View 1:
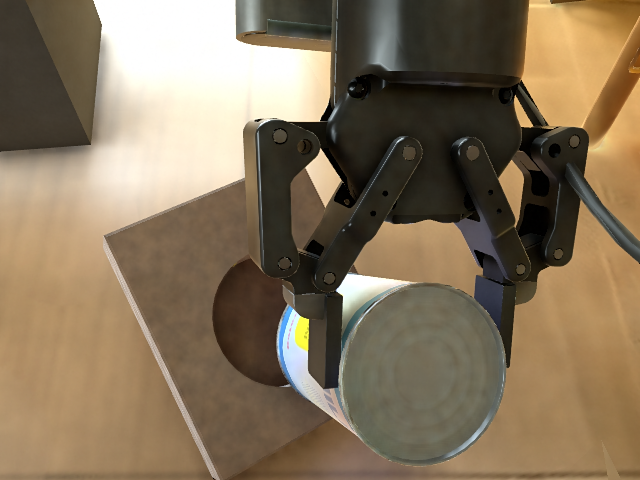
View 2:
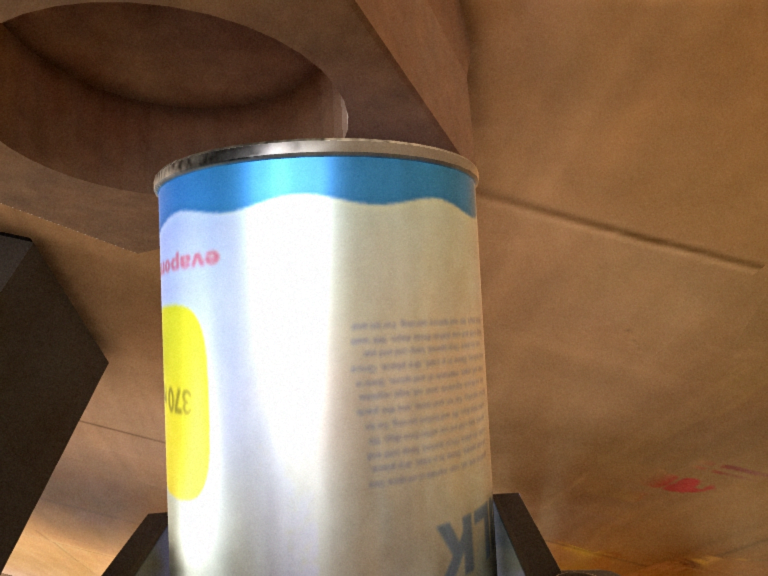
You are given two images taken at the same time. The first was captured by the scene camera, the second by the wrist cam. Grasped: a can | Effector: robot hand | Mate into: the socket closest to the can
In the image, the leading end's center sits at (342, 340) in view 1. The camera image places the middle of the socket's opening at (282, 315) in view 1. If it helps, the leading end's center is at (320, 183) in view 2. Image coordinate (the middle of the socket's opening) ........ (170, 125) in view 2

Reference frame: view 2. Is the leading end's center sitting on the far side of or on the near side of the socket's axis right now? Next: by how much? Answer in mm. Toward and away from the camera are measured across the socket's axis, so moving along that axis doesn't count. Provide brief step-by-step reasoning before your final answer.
View 2: leading end at (320, 183), socket at (170, 125)
View 1: leading end at (342, 340), socket at (282, 315)
Let g be the gap along the axis, d the offset away from view 2's camera, and s the offset to the right in view 2
s ≈ 32.9 mm
In view 2 it looks 9.5 mm out along the axis: 0.87 g + 0.48 d - 0.06 s = 9.5
In view 1 it looks 25.1 mm across the axis (down is positive): 0.86 d + 0.51 s = 25.1
Solving: g = 7.9 mm, d = 9.7 mm
=> 9.7 mm to the far side

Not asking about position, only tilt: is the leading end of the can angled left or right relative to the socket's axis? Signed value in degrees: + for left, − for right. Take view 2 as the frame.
2

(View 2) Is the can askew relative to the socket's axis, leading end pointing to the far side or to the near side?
near side

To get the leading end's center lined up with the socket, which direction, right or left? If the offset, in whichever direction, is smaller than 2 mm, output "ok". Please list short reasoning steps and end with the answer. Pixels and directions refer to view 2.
Leading end at (320, 183), socket at (170, 125)
Gap along the axis ≈ 7.9 mm
Pushed straight in, it lands at (319, 152)
Its miss has a component of 148.3 px right
Scale that way ≈ 4.51 px/mm
Offset = 148.3 / 4.51 = 32.9 mm
=> left
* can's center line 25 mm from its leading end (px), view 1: (358, 346)
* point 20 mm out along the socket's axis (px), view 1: (292, 311)
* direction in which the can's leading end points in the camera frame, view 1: [-0.31, 0.00, 0.95]
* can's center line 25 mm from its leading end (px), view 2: (324, 288)
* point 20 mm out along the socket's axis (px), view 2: (167, 212)
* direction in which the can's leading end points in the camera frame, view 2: [-0.05, -1.00, 0.05]
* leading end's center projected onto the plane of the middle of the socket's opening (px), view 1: (337, 341)
